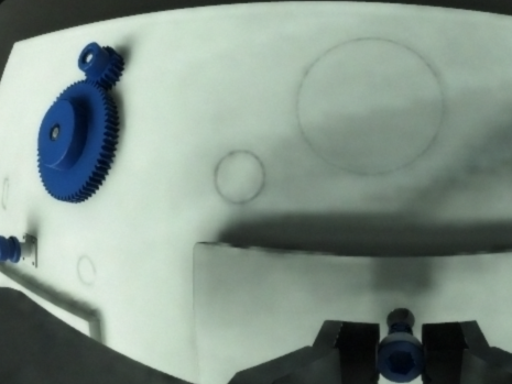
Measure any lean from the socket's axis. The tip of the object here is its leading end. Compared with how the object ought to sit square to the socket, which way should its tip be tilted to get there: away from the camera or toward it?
Toward it

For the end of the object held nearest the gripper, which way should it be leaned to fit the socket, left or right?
right

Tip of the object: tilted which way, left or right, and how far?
6° to the right

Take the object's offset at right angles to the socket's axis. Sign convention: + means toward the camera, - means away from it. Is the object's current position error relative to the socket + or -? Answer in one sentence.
The error is -.

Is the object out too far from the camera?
Yes

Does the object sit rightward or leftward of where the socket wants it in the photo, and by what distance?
Leftward, 1 mm

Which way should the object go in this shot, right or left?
It should go right.

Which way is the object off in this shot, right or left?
It's off to the left.
